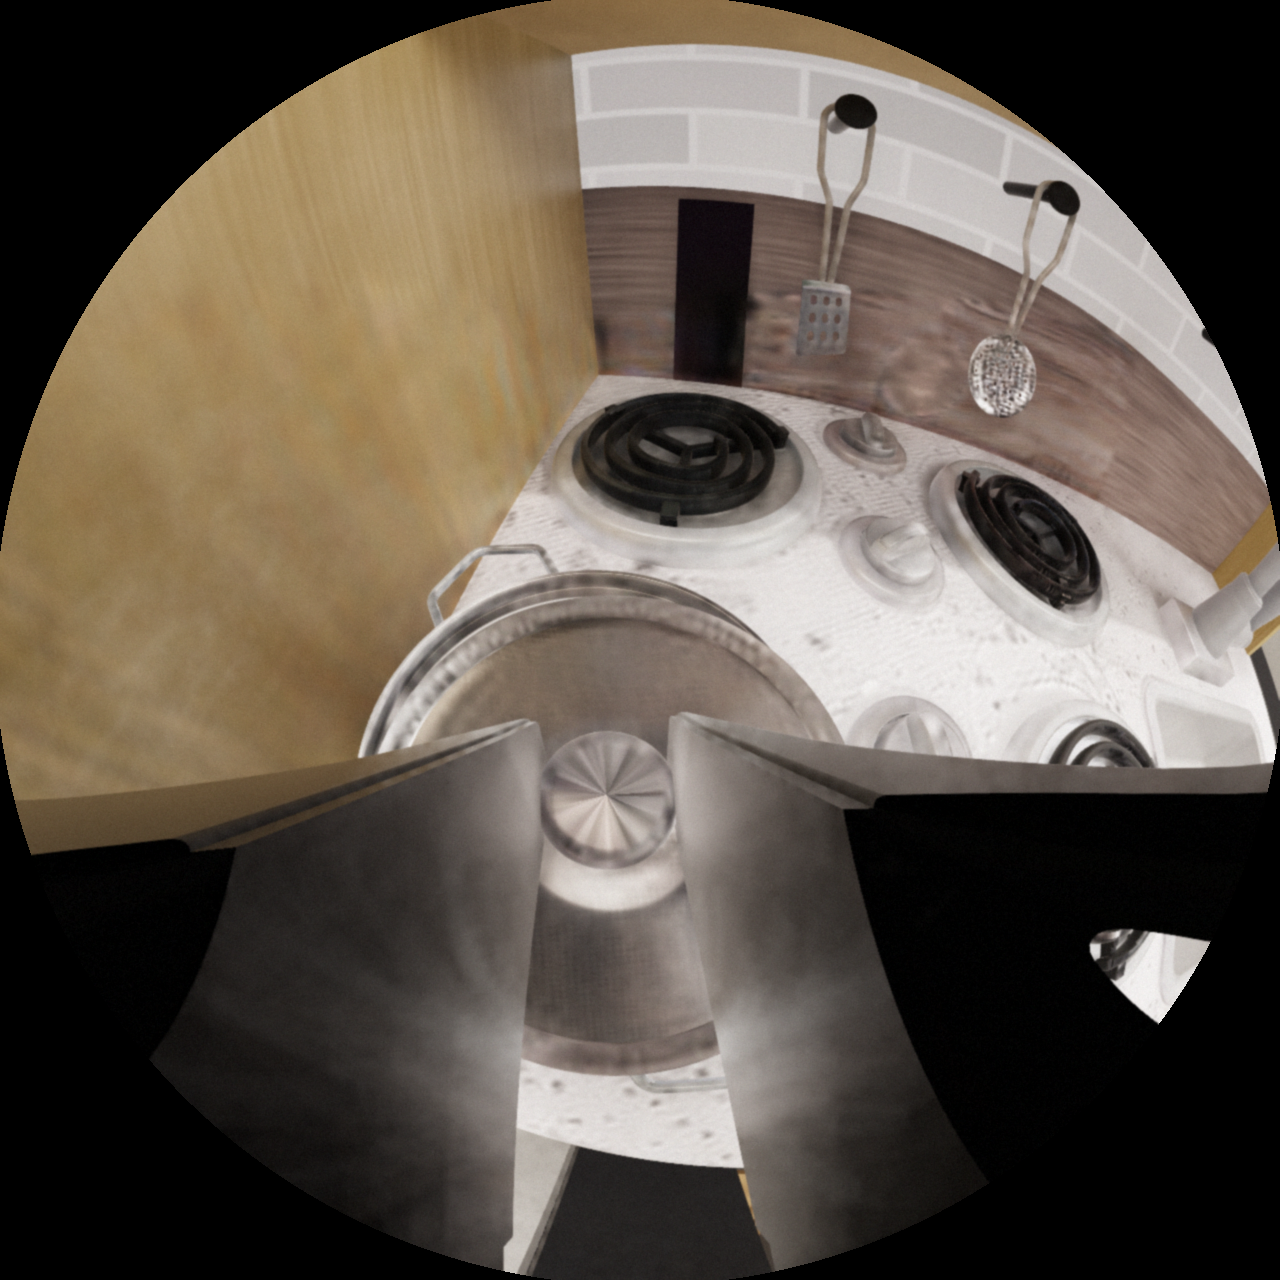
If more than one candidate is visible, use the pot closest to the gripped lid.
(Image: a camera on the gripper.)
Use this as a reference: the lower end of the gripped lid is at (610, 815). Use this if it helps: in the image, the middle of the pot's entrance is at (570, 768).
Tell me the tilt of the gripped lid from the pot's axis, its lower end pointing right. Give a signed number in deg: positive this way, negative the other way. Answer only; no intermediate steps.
-4
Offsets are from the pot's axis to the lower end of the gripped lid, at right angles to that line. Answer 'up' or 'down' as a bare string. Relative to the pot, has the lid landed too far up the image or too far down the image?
down
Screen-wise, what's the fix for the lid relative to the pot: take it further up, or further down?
Take it further up on the screen.
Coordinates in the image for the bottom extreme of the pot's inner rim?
(562, 1017)
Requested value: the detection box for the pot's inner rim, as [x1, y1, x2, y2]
[359, 574, 815, 1017]
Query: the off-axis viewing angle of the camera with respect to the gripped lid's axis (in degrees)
10°
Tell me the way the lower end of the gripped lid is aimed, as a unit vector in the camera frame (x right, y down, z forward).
[-0.03, 0.53, 0.84]
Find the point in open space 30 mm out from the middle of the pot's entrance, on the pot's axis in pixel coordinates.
(531, 708)
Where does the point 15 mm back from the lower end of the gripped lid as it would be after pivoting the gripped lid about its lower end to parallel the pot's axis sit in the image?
(600, 799)
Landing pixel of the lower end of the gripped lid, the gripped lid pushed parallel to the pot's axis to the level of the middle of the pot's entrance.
(613, 821)
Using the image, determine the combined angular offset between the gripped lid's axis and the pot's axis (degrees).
4°
